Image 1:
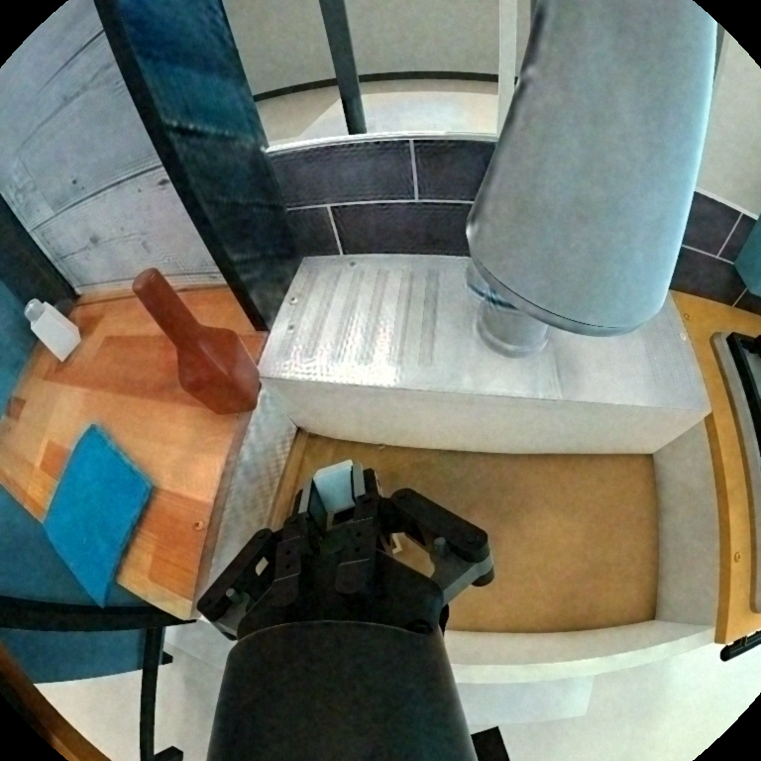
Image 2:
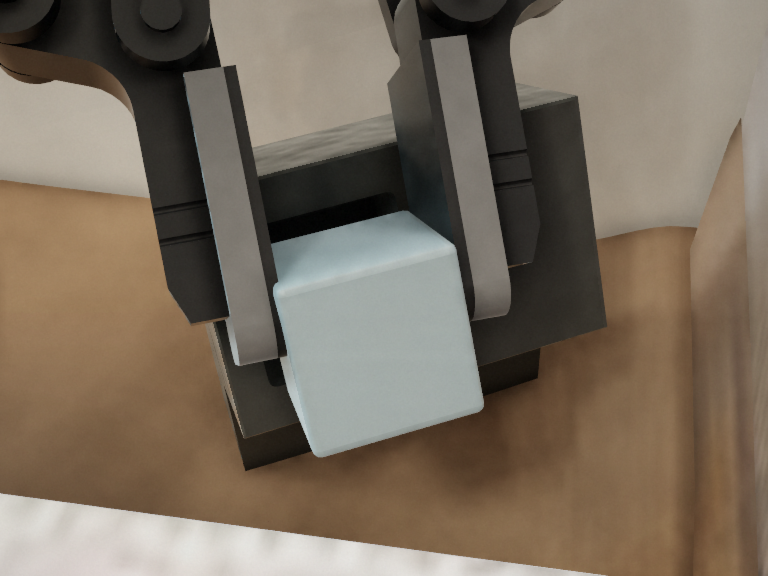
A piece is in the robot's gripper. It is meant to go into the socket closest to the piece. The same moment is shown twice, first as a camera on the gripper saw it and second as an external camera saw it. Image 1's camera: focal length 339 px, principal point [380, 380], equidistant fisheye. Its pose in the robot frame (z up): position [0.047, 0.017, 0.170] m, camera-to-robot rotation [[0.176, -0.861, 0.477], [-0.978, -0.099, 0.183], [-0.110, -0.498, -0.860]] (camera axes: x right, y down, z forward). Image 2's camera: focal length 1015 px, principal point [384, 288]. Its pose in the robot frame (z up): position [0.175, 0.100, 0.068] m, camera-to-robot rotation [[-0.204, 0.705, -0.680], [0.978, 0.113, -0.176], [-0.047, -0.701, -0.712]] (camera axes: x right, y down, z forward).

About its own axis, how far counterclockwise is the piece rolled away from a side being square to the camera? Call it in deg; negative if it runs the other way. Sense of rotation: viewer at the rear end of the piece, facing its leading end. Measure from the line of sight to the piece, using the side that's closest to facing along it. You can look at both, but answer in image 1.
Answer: -8
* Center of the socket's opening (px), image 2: [331, 290]
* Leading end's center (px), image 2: [348, 302]
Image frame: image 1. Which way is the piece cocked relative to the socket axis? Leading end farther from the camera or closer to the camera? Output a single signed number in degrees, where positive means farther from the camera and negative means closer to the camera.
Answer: 2
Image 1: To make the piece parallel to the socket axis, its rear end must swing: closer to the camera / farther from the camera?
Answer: Farther
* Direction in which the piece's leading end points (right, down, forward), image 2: [-0.23, -0.26, 0.94]
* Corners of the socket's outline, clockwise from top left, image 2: [230, 233], [394, 190], [423, 343], [270, 388]
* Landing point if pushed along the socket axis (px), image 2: [335, 288]
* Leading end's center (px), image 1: [345, 502]
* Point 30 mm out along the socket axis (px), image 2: [385, 353]
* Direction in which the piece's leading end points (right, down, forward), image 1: [0.33, 0.94, -0.04]
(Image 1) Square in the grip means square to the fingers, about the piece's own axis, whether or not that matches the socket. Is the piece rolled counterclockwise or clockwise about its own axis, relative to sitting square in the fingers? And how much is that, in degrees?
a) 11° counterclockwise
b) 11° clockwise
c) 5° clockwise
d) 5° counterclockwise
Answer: d
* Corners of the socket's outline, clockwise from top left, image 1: [334, 513], [369, 500], [371, 511], [331, 526]
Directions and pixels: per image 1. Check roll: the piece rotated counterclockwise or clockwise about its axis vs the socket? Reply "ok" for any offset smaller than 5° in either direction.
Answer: ok
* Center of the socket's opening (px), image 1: [351, 513]
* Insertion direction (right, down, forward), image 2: [-0.28, -0.27, 0.92]
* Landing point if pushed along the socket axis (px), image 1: [350, 513]
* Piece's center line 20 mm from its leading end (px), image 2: [378, 344]
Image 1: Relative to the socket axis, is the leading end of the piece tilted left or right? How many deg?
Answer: Left, 2°
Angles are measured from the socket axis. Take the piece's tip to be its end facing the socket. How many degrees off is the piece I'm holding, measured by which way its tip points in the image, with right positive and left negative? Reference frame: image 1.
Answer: -2°
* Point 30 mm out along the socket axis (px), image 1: [333, 470]
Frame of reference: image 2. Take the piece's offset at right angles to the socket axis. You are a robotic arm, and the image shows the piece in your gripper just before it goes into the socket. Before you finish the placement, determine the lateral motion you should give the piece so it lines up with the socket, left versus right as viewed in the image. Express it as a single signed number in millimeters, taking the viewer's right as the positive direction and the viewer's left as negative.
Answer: -1 mm
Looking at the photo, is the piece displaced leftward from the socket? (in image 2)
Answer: No
